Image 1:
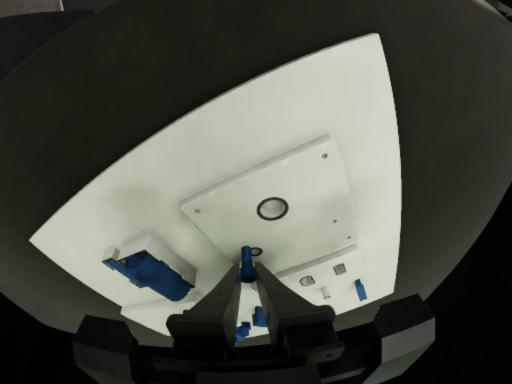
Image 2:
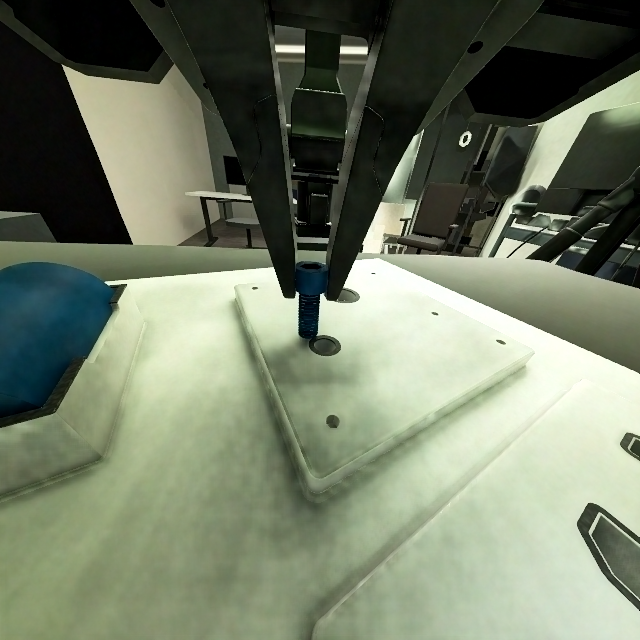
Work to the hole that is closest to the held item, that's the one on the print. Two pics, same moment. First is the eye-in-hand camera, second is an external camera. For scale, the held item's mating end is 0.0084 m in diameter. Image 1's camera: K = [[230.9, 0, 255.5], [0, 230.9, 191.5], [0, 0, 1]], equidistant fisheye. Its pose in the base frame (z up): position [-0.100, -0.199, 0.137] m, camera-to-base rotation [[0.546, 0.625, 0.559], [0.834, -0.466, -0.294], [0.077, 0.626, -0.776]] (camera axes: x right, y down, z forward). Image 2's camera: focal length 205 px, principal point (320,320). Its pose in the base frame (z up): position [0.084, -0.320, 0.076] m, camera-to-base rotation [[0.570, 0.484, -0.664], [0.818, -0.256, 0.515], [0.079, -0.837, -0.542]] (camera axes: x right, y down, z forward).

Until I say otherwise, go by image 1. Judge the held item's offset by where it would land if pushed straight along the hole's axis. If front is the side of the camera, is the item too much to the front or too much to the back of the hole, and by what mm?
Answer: Too much to the front, 6.3 mm.

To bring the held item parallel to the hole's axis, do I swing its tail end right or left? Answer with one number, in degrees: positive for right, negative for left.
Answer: 0

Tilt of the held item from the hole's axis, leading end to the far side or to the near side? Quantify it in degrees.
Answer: Far side, 1°
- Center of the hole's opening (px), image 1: (254,252)
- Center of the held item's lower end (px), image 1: (246,248)
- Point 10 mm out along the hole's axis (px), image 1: (255,261)
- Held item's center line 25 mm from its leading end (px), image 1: (248,275)
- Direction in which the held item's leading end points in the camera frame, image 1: [-0.08, -0.61, 0.79]
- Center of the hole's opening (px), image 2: (324,344)
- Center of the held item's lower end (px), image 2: (308,333)
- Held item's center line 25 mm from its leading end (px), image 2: (311,277)
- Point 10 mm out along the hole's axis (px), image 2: (327,324)
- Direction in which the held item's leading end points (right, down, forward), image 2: [-0.08, 0.85, 0.53]
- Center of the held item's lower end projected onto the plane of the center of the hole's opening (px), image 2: (307,334)
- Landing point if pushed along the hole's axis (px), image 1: (246,248)
